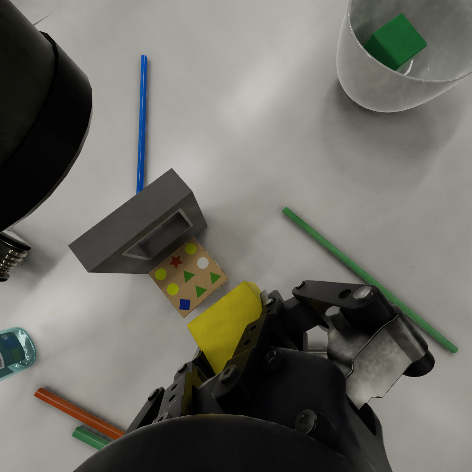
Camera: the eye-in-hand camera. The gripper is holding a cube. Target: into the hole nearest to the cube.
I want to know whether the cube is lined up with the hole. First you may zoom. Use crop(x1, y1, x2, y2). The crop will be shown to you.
crop(110, 180, 340, 410)
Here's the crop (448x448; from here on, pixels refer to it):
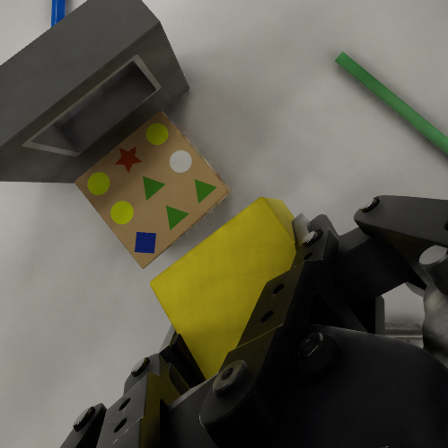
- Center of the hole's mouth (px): [103, 111]
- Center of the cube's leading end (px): [223, 234]
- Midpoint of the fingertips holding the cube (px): [258, 277]
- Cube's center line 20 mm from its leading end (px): [252, 279]
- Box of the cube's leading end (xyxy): [146, 194, 281, 282]
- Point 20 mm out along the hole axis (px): [130, 144]
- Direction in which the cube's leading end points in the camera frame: [-0.57, -0.76, 0.31]
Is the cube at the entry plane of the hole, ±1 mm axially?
No
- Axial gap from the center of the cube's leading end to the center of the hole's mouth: 76 mm
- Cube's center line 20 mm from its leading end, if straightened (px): [256, 274]
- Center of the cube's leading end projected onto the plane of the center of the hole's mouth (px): [105, 92]
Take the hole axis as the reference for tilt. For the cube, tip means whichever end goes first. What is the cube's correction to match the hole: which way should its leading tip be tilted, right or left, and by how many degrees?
Left, 7 degrees
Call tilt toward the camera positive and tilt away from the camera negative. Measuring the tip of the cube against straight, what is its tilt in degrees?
-10°
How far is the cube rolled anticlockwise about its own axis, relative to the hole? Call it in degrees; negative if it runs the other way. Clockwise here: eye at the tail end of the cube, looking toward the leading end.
9
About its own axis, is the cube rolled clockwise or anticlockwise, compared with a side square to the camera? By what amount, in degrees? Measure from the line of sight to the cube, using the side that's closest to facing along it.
Anticlockwise, 14°
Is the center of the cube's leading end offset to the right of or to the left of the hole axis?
Right
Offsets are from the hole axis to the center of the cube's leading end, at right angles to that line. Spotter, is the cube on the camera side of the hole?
Yes
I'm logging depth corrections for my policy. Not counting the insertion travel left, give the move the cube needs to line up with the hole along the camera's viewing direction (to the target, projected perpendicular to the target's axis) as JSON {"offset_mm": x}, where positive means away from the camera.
{"offset_mm": 18}
